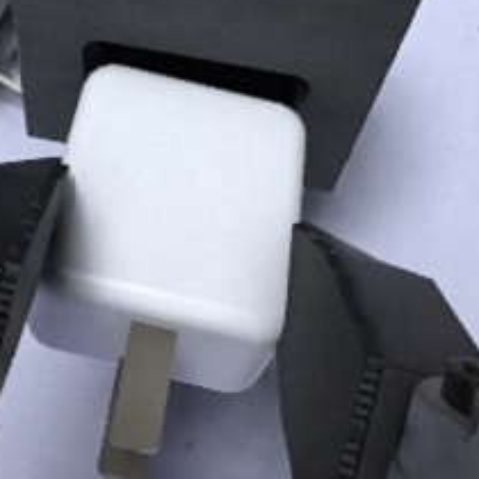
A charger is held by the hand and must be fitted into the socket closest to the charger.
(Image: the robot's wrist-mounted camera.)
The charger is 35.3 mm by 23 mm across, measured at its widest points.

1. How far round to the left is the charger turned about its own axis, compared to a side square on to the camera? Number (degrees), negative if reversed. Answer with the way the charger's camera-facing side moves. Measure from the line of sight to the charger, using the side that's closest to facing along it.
-4
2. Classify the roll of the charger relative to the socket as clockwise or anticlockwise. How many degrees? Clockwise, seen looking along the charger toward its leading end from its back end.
5° clockwise
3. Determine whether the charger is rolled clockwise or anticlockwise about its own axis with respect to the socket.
Clockwise
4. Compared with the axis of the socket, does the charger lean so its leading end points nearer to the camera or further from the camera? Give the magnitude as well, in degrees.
6° further
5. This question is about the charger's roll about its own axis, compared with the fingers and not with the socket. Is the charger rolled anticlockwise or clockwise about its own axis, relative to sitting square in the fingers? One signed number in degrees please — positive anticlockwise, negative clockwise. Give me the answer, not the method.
0
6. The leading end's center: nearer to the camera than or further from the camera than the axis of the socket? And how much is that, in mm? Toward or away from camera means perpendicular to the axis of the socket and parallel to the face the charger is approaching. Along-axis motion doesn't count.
0.1 mm further
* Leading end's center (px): (189, 116)
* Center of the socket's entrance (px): (191, 97)
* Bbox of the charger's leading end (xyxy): [89, 53, 300, 173]
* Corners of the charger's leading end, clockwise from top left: (103, 53), (300, 101), (267, 173), (89, 129)
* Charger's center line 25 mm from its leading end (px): (163, 257)
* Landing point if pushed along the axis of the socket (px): (192, 98)
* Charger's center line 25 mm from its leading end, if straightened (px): (163, 265)
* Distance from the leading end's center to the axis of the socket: 0.3 mm
